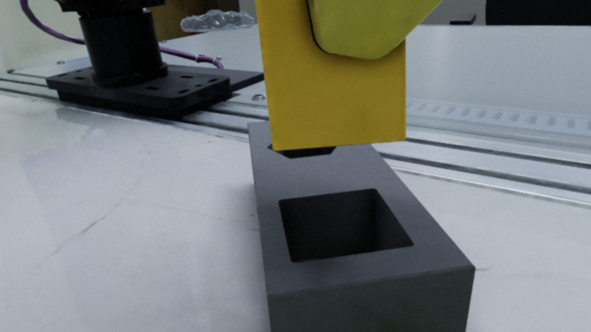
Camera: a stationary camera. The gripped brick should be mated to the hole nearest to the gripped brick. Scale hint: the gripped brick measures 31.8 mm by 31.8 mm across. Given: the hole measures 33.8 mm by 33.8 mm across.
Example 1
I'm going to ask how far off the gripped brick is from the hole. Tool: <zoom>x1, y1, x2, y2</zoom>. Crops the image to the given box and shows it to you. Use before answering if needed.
<zoom>170, 32, 470, 332</zoom>
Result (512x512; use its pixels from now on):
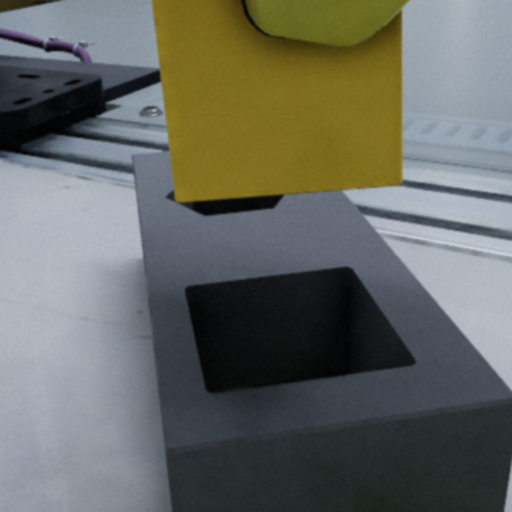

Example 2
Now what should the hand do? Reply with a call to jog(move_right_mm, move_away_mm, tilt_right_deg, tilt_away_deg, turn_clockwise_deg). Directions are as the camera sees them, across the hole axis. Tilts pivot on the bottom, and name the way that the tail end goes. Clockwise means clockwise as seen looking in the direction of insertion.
jog(0.6, -0.3, 2, -5, -10)

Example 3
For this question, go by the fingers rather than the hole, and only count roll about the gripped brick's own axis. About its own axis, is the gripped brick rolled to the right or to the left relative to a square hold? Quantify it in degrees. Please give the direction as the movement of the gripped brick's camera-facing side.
Left, 10 degrees

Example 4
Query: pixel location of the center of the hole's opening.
[288, 321]

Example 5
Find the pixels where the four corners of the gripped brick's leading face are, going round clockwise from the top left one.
[190, 149], [366, 135], [404, 185], [174, 203]

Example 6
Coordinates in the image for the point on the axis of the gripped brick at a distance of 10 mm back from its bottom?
[278, 102]

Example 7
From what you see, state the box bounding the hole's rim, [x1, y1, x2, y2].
[183, 266, 418, 394]

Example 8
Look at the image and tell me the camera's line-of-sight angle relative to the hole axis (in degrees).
57 degrees

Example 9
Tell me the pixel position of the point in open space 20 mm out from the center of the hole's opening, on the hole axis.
[286, 218]

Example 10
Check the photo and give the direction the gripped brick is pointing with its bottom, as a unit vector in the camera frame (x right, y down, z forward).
[0.09, 0.94, 0.34]

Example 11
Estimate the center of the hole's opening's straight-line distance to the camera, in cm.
12.5 cm

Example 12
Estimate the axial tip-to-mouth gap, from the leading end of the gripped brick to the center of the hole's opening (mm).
29.2 mm

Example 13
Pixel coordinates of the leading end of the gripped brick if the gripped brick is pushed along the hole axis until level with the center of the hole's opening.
[285, 320]

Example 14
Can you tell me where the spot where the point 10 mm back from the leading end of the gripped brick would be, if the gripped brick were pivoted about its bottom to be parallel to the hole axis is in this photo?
[281, 103]
